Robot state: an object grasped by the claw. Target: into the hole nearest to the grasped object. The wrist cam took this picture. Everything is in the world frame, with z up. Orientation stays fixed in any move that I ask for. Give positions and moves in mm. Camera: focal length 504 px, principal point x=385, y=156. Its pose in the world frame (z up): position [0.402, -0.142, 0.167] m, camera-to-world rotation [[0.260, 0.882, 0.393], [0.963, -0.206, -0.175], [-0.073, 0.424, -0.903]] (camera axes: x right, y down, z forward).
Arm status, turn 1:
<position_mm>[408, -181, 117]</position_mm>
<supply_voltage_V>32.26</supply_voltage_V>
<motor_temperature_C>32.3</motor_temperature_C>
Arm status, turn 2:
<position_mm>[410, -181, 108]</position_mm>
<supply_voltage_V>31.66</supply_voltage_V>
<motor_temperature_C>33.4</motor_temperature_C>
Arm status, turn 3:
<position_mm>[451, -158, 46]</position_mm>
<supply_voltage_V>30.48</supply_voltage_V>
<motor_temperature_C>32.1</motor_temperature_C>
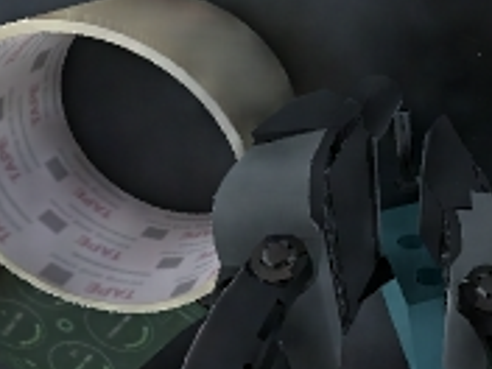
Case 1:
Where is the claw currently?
[451, -158, 46]
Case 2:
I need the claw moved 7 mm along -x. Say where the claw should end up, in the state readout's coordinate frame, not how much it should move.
[444, -158, 46]
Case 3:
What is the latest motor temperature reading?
32.1 C
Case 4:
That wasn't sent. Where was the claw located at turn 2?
[410, -181, 108]
